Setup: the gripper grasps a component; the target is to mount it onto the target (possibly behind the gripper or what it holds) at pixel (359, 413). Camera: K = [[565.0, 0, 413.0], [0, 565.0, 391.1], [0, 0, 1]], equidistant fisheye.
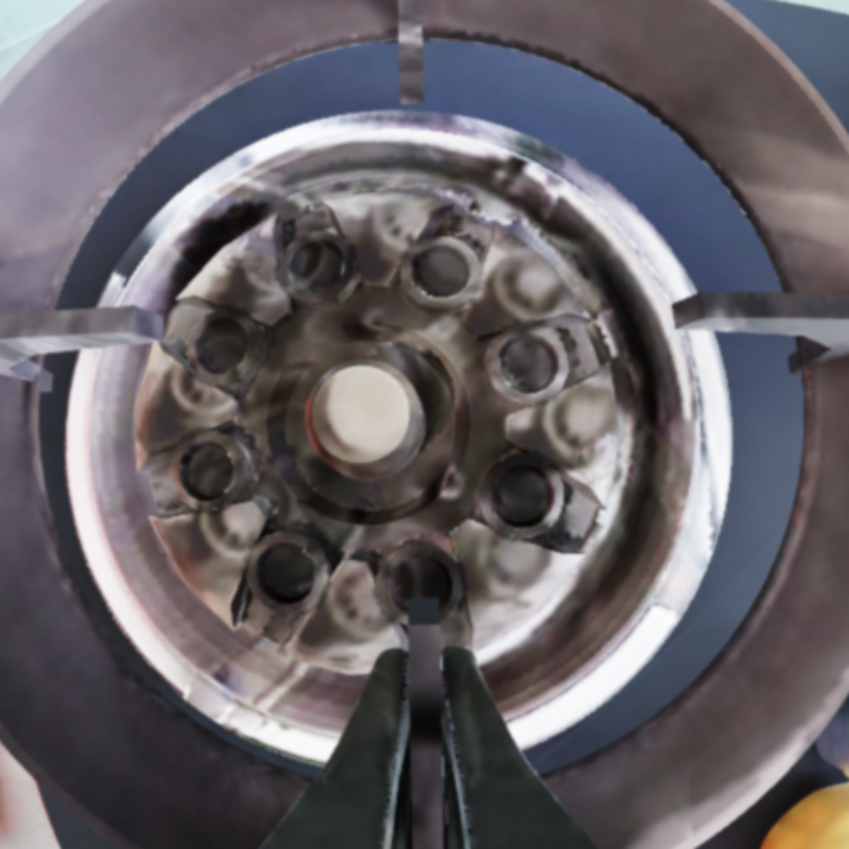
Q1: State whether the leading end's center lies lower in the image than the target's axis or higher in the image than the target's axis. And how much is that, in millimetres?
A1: higher, 8 mm

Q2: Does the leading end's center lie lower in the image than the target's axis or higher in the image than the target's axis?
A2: higher

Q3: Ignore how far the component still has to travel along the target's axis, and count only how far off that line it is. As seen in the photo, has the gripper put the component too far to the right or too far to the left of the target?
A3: It has put it too far to the right.

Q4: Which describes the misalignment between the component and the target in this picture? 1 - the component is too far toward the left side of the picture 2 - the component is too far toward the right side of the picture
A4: 2

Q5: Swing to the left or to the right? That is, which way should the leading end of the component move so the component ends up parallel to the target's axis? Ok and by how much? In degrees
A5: right, 0.8°

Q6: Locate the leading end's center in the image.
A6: [419, 373]

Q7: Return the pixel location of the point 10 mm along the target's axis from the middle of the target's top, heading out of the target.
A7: [354, 408]

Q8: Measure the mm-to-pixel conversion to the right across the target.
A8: 3.8

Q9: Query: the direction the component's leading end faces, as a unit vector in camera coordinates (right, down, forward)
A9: [0.02, 0.19, 0.98]

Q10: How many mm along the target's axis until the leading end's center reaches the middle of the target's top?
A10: Unclear when looking along the axis: about 4 to 20 mm. A side view would help.

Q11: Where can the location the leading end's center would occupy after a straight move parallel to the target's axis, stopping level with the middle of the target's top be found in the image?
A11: [421, 384]

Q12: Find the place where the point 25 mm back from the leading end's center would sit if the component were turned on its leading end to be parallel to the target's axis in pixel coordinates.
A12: [416, 345]
